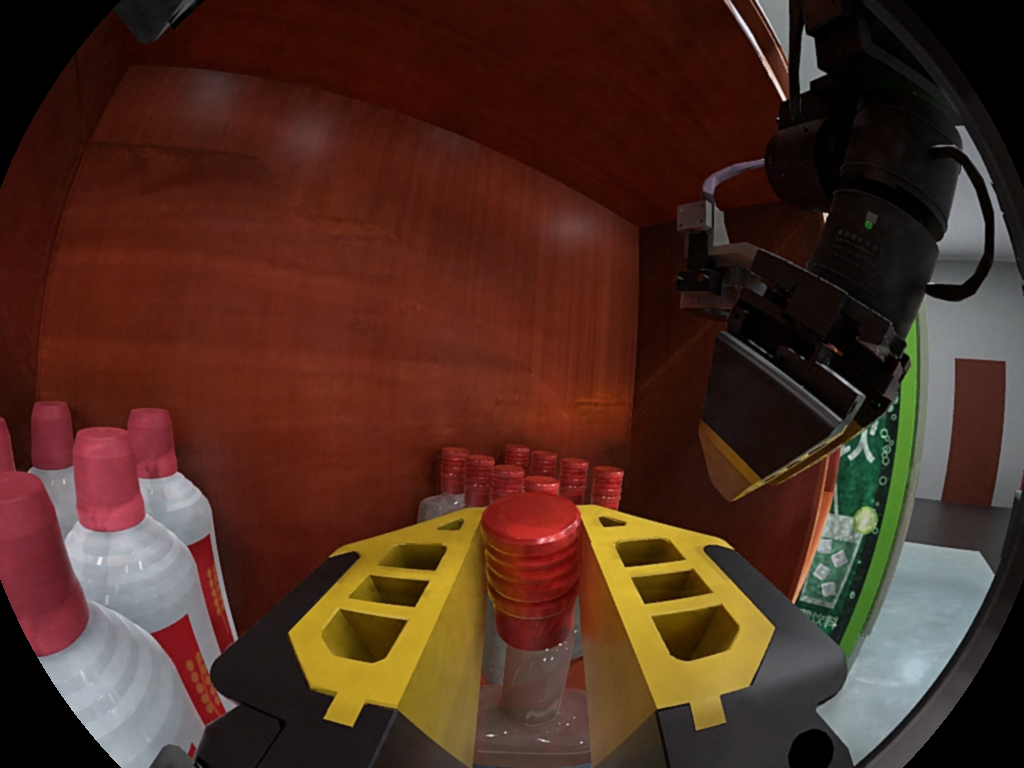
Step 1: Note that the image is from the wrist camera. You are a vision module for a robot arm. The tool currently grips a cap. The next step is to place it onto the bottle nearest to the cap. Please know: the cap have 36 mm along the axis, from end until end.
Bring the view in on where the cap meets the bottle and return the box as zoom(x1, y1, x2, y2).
zoom(440, 450, 660, 670)
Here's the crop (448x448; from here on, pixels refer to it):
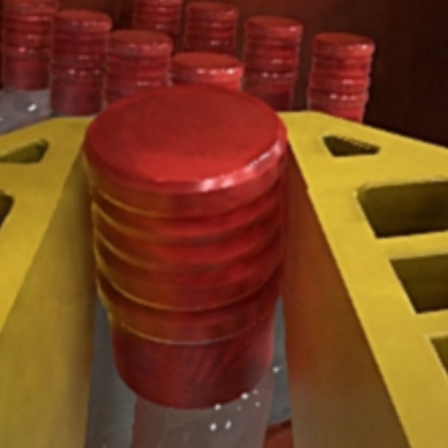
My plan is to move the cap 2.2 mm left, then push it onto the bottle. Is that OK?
No. That move goes the wrong way. Tilt the cap's back end 6° right and 12° farther from the camera, pivoting on its bottom. Shift the cap 2.2 mm right. Then guide it straight on.
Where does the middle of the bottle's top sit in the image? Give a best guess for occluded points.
(207, 374)
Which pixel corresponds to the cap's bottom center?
(193, 354)
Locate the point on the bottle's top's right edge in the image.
(276, 380)
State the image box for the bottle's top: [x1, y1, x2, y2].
[138, 337, 275, 416]
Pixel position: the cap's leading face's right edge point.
(272, 356)
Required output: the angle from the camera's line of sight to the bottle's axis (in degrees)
52
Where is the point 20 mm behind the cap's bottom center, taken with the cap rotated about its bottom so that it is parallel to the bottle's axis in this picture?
(208, 227)
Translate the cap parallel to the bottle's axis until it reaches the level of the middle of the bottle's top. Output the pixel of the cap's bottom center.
(190, 374)
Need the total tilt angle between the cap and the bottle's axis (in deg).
13
